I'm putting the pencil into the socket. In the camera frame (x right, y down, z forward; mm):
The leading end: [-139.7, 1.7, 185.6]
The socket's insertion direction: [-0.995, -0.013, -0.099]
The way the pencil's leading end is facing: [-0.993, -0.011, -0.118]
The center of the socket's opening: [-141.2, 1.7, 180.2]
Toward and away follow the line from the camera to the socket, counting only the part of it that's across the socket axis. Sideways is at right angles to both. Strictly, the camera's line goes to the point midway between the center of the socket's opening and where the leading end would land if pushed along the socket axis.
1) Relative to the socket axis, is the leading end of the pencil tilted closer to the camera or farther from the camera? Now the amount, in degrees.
Closer, 1°
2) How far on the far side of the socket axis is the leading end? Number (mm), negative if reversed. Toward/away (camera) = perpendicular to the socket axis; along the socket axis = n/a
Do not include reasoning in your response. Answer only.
5.2
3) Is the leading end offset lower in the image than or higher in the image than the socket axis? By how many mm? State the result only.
Higher, 0.1 mm
